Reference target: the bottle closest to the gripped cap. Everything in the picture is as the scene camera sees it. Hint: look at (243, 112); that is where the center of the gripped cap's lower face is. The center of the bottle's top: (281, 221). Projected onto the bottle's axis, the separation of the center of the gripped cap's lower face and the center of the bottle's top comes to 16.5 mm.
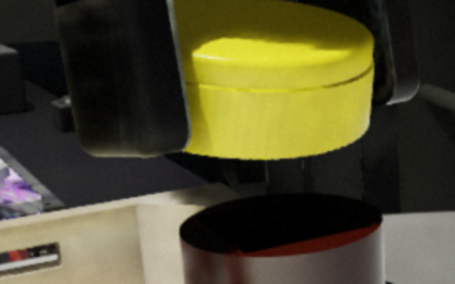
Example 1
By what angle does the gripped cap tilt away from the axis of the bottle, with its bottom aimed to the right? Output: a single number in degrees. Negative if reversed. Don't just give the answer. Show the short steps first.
Bottom at (243, 112)
10 mm back along its center line: (246, 51)
If it were straight, that would be at (239, 49)
The difference has a component of 7.5 px to the right
At about 6.43 px/mm, that's 7.5 / 6.43 = 1.2 mm
Its tail end leans asin(1.2 / 10) = 7° that way, so its bottom points to the left
Final answer: -7
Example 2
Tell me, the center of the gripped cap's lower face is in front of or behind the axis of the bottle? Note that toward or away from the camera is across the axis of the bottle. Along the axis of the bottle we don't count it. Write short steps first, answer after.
Bottom at (243, 112), bottle at (281, 221)
Gap along the axis ≈ 16.5 mm
Pushed straight on, it lands at (251, 211)
Its miss has a component of 12.9 px away from the viewer
Scale that way ≈ 1.86 px/mm
Offset = 12.9 / 1.86 = 6.9 mm
Final answer: behind
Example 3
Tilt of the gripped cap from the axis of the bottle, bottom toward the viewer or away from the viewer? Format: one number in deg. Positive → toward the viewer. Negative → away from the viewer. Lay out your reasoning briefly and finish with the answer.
If it were straight, the gripped cap would be seen about 79° from end-on
It's seen about 71° from end-on
Its tail end leans 79 - 71 = 8° toward the viewer, so its bottom points away from the viewer
Final answer: -8
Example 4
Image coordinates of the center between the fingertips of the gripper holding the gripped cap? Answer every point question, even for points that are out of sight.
(263, 131)
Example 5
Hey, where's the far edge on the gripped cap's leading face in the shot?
(244, 75)
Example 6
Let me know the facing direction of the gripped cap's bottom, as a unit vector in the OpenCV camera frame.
[-0.08, 0.92, 0.39]
